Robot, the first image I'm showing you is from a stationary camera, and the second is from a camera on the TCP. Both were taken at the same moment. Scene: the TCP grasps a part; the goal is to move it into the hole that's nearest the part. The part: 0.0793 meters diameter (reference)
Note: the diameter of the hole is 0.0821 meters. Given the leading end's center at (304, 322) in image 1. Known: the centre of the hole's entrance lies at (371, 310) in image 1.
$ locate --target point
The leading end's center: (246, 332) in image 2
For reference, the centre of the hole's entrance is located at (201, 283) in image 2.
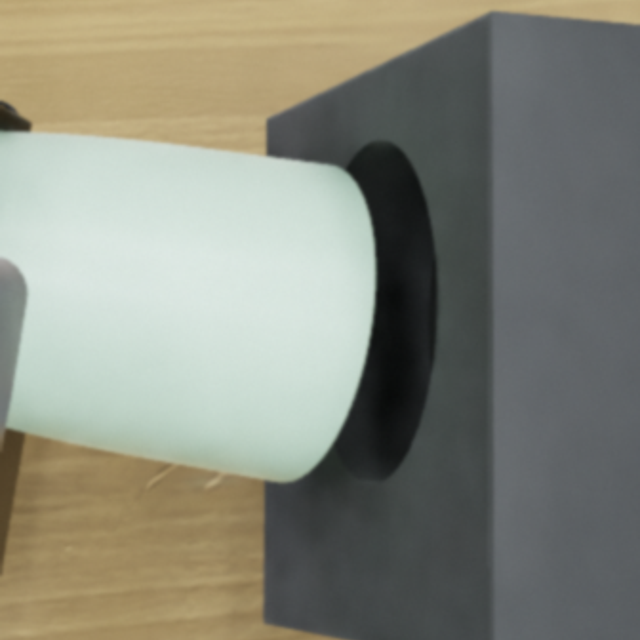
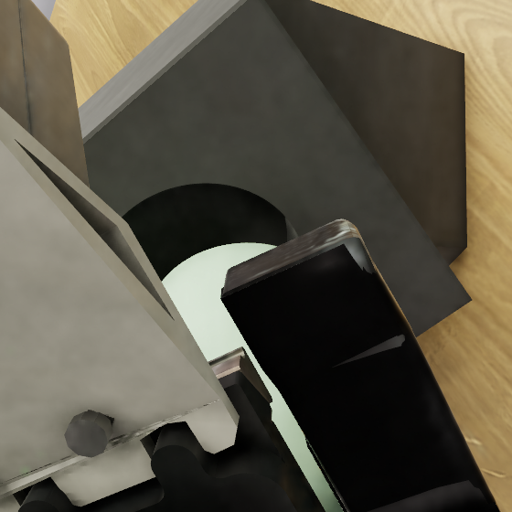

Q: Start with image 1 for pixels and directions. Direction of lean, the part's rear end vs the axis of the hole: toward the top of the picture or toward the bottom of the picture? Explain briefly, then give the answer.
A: Leading end at (304, 322)
50 mm back along its center line: (107, 291)
If it were straight, that would be at (99, 317)
The difference has a component of 26.5 px toward the top of the picture
At about 4.3 px/mm, that's 26.5 / 4.3 = 6.2 mm
Its rear end leans asin(6.2 / 50) = 7° that way, so its leading end points toward the bottom of the picture
So: up
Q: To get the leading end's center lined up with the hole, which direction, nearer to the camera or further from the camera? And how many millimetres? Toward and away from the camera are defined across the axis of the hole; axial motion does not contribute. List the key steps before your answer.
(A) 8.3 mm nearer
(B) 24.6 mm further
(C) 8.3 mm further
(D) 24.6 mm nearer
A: Image 1: leading end at (304, 322), hole at (371, 310)
Image 2: leading end at (246, 332), hole at (201, 283)
Let g be the gap along the axis, d the offset away from image 1's camera, and s the offset downward in image 1
s ≈ 3.1 mm
In image 1 it looks 16.2 mm out along the axis: 0.94 g + 0.35 d = 16.2
In image 2 it looks 22.6 mm out along the axis: 0.52 g + 0.79 d - 0.33 s = 22.6
Solving: g = 8.1 mm, d = 24.6 mm
So: D
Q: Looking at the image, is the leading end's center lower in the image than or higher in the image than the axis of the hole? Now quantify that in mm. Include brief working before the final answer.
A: Leading end at (304, 322), hole at (371, 310)
Gap along the axis ≈ 8.2 mm
Pushed straight in, it lands at (336, 323)
Its miss has a component of 13.1 px toward the bottom of the picture
Scale that way ≈ 4.16 px/mm
Offset = 13.1 / 4.16 = 3.1 mm
So: 3.1 mm lower
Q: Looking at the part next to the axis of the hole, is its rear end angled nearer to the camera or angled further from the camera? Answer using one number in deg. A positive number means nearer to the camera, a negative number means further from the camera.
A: 5
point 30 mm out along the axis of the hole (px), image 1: (248, 307)
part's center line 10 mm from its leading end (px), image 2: (247, 347)
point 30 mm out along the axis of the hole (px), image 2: (212, 327)
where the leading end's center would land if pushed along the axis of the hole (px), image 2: (242, 320)
